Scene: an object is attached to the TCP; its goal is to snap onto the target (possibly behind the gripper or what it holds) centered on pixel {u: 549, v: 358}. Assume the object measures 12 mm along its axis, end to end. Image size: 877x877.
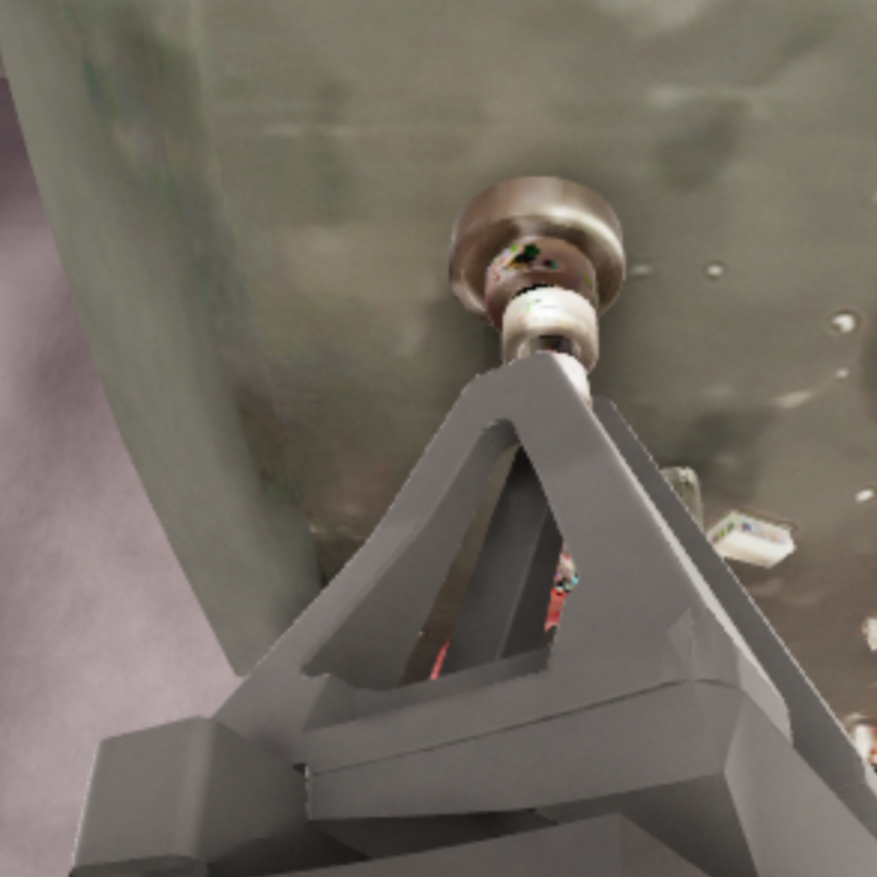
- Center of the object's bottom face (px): [549, 376]
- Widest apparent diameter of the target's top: 96 px
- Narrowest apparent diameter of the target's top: 65 px
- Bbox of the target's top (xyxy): [501, 324, 597, 389]
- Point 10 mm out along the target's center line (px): [550, 405]
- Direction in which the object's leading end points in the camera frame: [-0.08, -0.64, 0.76]
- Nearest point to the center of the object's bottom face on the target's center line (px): [549, 388]
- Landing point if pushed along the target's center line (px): [549, 346]
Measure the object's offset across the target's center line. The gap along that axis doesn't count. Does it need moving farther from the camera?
Yes.
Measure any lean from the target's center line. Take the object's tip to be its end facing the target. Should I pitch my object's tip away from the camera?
No.
